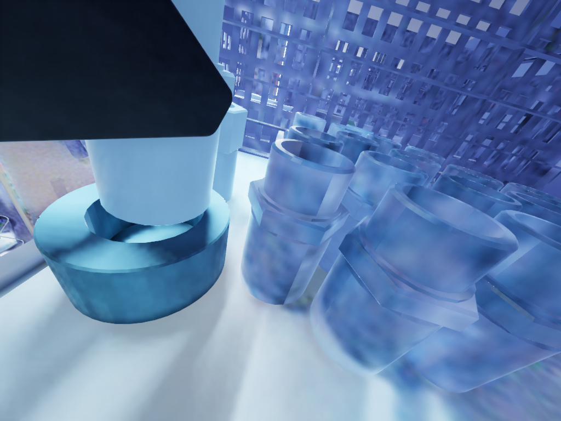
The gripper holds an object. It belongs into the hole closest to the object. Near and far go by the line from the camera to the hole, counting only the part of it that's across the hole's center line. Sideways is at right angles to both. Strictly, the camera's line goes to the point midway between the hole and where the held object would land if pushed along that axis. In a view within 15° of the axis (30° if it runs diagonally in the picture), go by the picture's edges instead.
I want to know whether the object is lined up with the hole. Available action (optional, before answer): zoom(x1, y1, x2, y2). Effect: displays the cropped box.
zoom(60, 90, 290, 320)
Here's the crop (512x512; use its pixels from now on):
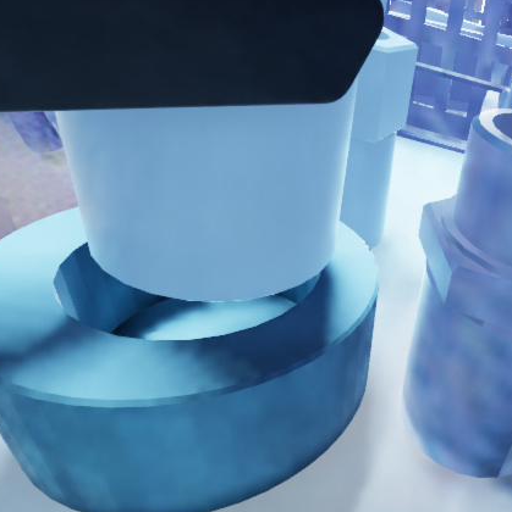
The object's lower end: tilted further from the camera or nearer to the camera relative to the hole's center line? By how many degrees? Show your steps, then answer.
If it were straight, the object would be seen about 59° from end-on
It's seen about 55° from end-on
Its back end leans 59 - 55 = 4° nearer to the camera, so its lower end points further from the camera
Answer: 4° further
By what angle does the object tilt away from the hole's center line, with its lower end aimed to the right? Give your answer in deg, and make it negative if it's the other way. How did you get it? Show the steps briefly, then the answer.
Lower end at (227, 236)
10 mm back along its center line: (225, 177)
If it were straight, that would be at (220, 175)
The difference has a component of 4.2 px to the right
At about 8.43 px/mm, that's 4.2 / 8.43 = 0.5 mm
Its back end leans asin(0.5 / 10) = 3° that way, so its lower end points to the left
Answer: -3
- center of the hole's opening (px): (204, 263)
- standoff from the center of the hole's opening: 5.5 mm
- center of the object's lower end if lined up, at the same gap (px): (200, 233)
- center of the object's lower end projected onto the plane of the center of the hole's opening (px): (230, 266)
